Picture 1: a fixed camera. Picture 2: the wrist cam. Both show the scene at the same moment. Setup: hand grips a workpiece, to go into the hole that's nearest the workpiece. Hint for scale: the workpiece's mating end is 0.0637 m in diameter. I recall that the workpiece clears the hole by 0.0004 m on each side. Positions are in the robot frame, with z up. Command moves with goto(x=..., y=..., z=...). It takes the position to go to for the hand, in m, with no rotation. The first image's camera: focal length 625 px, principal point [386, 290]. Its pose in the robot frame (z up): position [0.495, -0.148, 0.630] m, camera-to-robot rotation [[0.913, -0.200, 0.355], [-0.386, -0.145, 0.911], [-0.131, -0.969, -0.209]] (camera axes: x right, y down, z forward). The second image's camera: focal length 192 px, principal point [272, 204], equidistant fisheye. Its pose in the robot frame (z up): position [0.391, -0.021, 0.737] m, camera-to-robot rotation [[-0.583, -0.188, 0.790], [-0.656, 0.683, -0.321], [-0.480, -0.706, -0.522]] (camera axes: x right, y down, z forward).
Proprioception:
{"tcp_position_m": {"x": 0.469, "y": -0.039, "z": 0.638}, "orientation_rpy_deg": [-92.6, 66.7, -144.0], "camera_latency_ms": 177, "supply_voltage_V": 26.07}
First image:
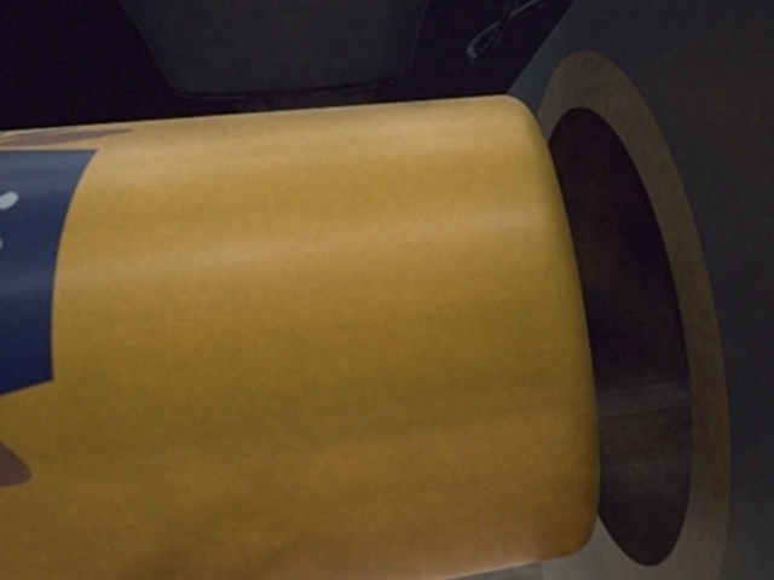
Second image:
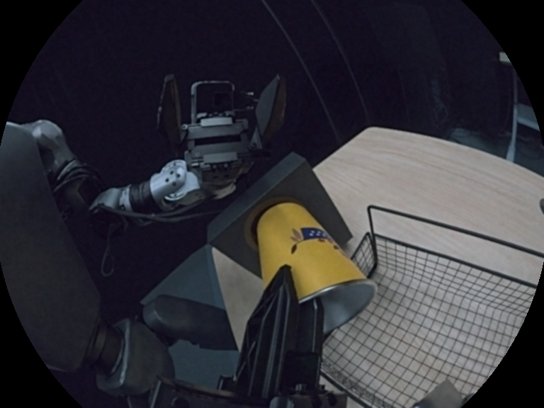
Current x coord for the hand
0.469

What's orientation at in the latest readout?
[-92.6, 66.7, -144.0]
